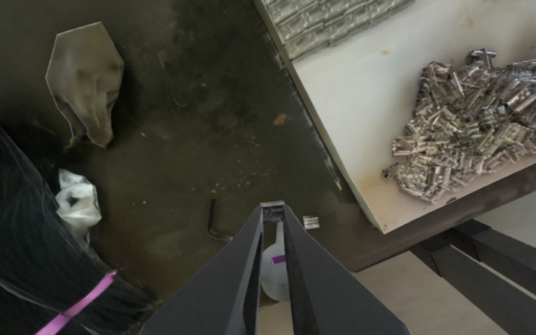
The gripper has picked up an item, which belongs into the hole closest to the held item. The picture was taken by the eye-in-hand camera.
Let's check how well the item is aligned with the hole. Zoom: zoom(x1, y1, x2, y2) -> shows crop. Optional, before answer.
zoom(230, 170, 340, 280)
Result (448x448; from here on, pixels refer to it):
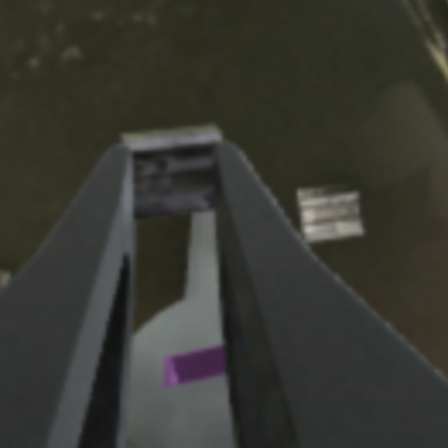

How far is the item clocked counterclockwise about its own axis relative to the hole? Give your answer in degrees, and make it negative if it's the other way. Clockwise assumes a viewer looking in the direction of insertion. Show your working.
Across its leading end, its midline runs from (126, 217) to (219, 205)
Matched to the hole, that would run from (126, 212) to (221, 211)
So it's rolled about 12° counterclockwise
Answer: 12

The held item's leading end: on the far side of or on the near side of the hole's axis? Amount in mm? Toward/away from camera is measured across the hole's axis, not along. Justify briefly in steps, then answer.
Leading end at (173, 211), hole at (220, 359)
Gap along the axis ≈ 28.1 mm
Pushed straight in, it lands at (220, 361)
Its miss has a component of 1.7 px to the near side
Scale that way ≈ 4.19 px/mm
Offset = 1.7 / 4.19 = 0.4 mm
Answer: 0.4 mm to the near side

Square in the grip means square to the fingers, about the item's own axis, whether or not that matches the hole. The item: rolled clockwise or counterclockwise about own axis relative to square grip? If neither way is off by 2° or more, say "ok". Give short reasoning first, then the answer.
Across its leading end, its midline runs from (126, 217) to (219, 205)
Square in the fingers, that would run from (126, 212) to (221, 210)
So it's rolled about 11° counterclockwise
Answer: Counterclockwise

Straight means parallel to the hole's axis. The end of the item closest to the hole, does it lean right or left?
It leans left.

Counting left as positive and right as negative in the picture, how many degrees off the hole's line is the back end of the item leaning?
-14°

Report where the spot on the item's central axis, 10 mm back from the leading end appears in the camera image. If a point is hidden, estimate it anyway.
(171, 153)

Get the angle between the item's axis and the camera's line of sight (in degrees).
60

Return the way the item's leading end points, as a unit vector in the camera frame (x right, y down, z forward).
[0.04, 0.98, 0.22]

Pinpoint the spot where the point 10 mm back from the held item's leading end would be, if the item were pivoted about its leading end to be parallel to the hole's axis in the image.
(156, 154)
